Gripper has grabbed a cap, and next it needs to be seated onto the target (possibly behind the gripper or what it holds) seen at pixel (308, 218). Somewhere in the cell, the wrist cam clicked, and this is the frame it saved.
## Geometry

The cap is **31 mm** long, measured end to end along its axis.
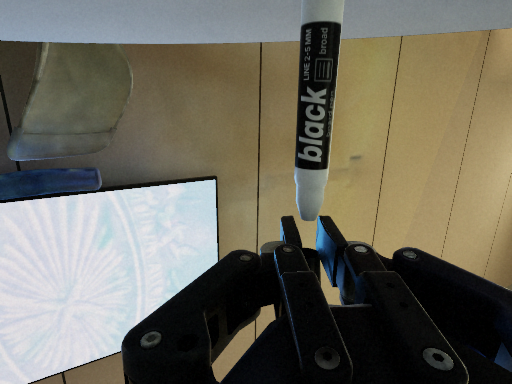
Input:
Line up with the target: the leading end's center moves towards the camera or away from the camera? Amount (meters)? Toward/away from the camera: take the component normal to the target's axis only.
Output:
0.003 m away
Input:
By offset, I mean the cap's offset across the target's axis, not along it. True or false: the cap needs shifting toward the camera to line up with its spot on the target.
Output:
False
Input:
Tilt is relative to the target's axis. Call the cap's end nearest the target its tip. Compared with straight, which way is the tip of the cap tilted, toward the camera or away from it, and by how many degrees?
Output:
Away from the camera, 5°
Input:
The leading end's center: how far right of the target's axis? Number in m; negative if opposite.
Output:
0.000
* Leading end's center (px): x=305, y=252
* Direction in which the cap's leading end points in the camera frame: [0.02, -0.98, -0.19]
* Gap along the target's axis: 0.019 m
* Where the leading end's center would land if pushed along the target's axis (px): x=308, y=220
